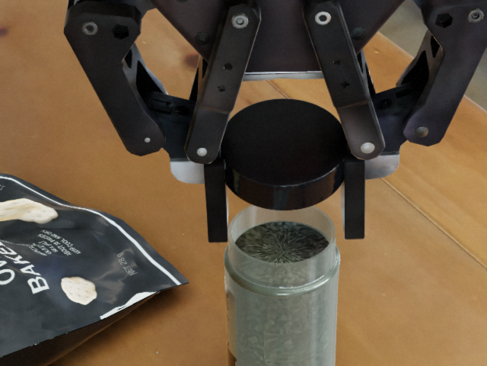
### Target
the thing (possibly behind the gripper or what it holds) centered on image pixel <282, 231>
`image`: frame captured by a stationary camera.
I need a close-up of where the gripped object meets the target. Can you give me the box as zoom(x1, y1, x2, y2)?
zoom(150, 70, 420, 340)
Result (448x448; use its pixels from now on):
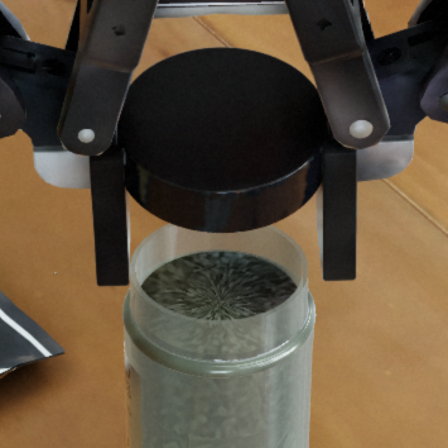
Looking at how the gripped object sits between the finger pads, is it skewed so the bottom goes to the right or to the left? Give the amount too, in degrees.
left, 1°
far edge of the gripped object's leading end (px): [222, 87]
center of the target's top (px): [219, 267]
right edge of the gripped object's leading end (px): [326, 158]
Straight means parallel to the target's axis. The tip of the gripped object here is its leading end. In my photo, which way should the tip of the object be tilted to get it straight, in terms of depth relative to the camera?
Toward the camera
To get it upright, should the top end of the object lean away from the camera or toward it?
away
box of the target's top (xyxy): [130, 214, 308, 323]
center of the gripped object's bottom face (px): [221, 158]
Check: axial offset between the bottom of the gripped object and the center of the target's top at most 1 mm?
no
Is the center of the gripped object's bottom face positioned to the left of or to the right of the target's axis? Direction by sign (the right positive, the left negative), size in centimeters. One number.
0.0
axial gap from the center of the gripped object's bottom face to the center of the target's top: 3.5 cm
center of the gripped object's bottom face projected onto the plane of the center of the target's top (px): [221, 286]
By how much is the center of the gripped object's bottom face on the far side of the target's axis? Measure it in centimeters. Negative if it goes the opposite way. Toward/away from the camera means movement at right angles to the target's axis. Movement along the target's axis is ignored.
-0.7
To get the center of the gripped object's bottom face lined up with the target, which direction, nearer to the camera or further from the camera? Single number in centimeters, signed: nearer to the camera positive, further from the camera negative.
-0.7
